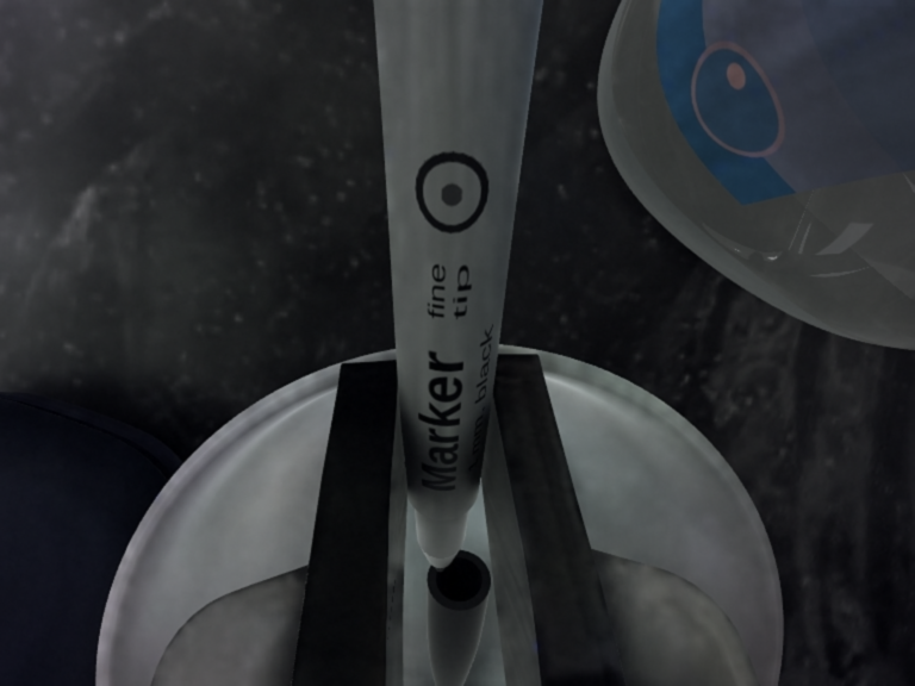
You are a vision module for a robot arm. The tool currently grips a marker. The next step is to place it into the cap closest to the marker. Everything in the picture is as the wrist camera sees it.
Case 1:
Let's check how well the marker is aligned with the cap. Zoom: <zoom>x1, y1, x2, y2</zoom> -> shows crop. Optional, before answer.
<zoom>330, 460, 510, 640</zoom>
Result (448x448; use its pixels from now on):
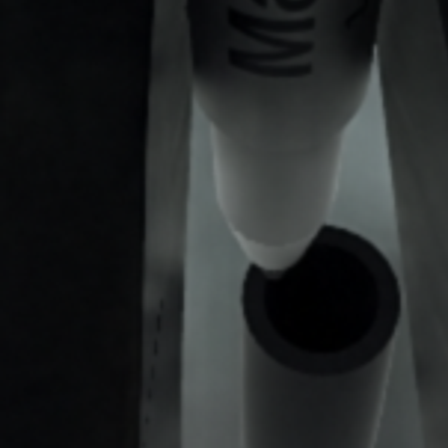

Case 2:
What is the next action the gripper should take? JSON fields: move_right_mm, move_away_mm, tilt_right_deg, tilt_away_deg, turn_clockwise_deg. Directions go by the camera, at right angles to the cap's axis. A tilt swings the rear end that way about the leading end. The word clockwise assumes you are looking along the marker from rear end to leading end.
{"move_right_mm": 4.0, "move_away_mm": 0.4, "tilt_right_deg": 0, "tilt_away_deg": 12, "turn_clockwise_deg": 0}
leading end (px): (273, 271)
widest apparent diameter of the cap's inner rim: 115 px
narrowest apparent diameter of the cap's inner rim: 108 px
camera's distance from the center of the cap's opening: 11.8 cm
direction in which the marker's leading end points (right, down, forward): [-0.04, 0.67, 0.74]
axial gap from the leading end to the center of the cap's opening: 3.8 mm
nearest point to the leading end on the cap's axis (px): (323, 270)
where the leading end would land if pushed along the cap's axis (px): (272, 297)
